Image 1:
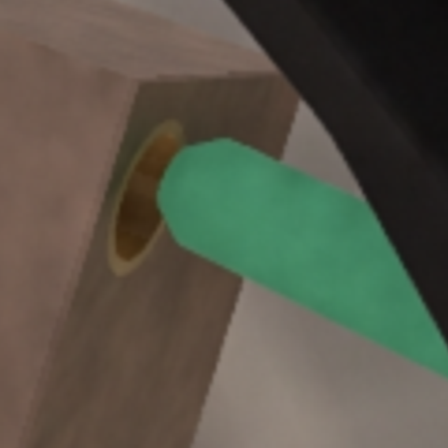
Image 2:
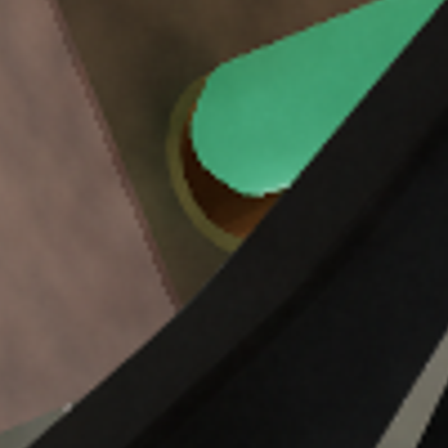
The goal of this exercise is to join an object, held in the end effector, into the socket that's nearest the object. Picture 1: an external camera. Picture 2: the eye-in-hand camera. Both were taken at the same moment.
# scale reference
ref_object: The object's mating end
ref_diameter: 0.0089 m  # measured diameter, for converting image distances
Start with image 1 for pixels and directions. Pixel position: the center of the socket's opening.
x=146, y=197
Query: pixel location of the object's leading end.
x=177, y=178
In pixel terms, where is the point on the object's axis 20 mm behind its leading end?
x=408, y=289
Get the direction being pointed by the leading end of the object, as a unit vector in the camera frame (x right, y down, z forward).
[-0.81, -0.37, 0.46]
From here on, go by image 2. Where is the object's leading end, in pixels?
x=220, y=136
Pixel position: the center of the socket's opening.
x=239, y=161
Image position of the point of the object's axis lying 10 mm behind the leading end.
x=329, y=96
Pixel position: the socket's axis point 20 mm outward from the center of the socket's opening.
x=444, y=61
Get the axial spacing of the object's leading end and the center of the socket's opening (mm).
1.1 mm
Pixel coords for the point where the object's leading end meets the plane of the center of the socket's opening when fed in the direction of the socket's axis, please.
x=209, y=141
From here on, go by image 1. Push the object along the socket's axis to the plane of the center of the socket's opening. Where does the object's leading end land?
x=163, y=173
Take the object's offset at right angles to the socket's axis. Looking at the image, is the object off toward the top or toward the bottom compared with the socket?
It's off toward the top of the image.
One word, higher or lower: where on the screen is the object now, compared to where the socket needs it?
higher
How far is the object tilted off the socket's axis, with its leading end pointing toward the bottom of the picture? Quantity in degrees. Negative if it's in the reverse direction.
-5
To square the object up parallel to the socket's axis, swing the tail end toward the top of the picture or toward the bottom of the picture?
Up
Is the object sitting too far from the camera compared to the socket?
Yes
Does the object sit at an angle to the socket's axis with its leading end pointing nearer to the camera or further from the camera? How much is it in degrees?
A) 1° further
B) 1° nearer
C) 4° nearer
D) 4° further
D
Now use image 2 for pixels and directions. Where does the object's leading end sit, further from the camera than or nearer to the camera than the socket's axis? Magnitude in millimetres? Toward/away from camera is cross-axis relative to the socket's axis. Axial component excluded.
Nearer, 1.8 mm
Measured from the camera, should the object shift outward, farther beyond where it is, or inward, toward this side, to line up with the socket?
Outward
